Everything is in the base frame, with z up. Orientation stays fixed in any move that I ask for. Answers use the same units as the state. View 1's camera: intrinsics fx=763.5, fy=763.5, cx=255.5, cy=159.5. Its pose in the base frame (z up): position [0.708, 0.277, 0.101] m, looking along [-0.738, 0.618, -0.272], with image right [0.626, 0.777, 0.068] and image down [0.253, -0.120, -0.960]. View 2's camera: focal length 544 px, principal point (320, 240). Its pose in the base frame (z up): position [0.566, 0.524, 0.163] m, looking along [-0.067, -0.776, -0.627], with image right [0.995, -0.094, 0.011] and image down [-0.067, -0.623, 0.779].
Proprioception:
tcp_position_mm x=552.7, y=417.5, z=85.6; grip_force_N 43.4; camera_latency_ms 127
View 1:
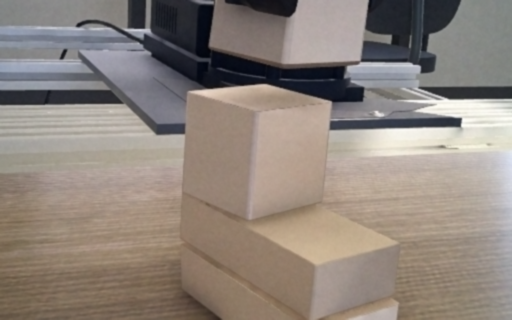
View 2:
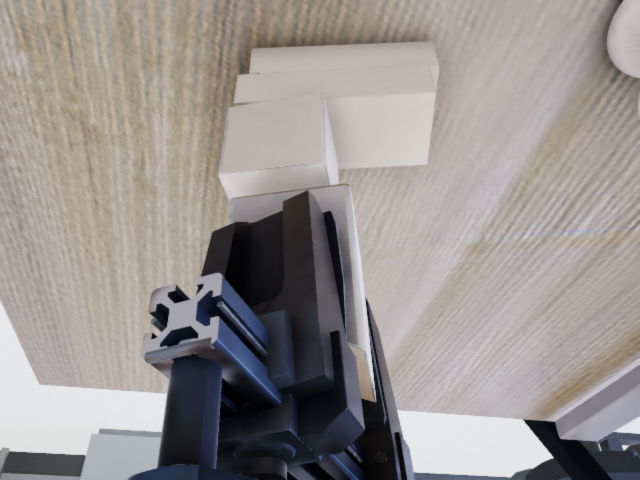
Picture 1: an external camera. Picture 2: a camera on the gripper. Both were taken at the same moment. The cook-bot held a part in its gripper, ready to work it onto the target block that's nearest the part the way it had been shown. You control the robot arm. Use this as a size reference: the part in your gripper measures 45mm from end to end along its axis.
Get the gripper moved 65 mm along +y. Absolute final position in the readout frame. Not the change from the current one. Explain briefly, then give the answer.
Now at x=552.7, y=417.5, z=85.6
Move by x=0.0, y=65.0, z=0.0
x: 552.7 + 0.0 = 552.7
y: 417.5 + 65.0 = 482.5
z: 85.6 + 0.0 = 85.6
Answer: x=552.7, y=482.5, z=85.6

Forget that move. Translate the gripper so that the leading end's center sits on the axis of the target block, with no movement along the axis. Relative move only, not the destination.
x=-4.9, y=-3.2, z=0.0
